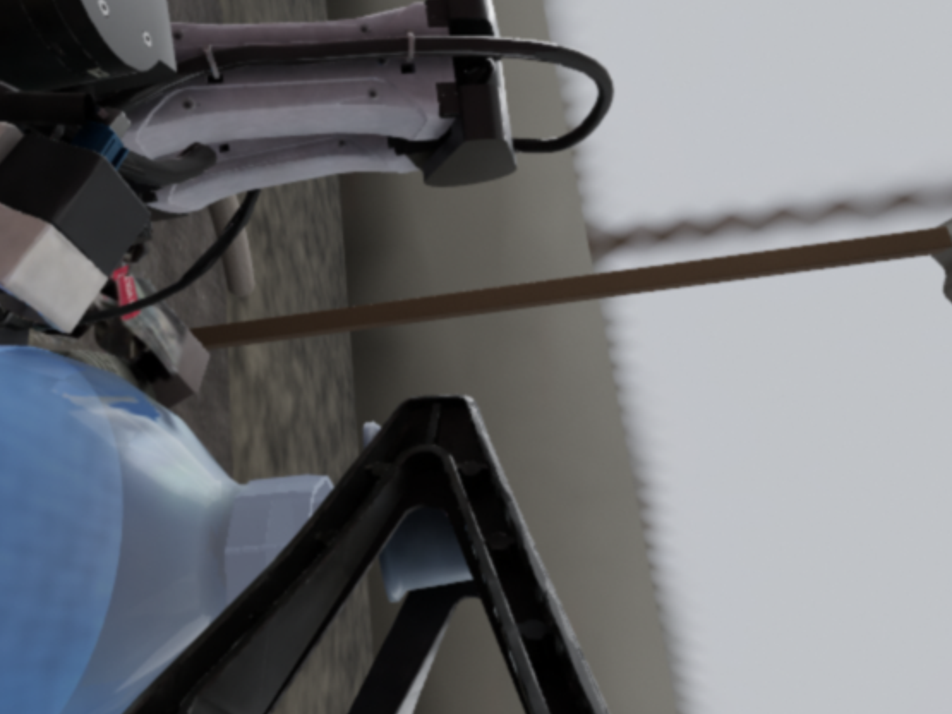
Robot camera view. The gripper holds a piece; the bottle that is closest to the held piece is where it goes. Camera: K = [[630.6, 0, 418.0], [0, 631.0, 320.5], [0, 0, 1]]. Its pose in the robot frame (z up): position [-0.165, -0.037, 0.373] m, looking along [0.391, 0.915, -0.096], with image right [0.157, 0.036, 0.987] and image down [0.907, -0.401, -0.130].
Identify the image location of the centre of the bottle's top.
[329, 544]

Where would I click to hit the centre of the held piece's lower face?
[378, 509]

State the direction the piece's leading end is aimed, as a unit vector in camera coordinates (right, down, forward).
[-0.99, 0.16, -0.03]

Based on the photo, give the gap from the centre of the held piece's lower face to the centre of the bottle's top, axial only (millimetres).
12.2 mm

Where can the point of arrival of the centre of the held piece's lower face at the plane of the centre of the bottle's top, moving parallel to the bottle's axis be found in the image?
[318, 515]

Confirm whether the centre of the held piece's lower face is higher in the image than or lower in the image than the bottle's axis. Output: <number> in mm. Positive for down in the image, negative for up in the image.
-5.6

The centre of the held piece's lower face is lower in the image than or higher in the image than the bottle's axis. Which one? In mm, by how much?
Higher, 5.6 mm

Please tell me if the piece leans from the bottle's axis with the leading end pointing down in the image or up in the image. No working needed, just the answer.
Down

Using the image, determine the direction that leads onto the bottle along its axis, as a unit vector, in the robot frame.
[0.00, 0.00, -1.00]

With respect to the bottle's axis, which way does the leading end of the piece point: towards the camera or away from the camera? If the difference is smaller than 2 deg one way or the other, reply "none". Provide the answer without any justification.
Towards

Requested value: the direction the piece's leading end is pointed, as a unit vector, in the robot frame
[-0.02, -0.13, -0.99]

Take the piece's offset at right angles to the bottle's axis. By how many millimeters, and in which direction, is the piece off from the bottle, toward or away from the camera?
7.7 mm toward the camera

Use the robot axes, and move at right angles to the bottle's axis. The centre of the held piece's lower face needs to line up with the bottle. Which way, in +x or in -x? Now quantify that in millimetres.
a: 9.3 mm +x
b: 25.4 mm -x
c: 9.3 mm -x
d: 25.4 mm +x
a
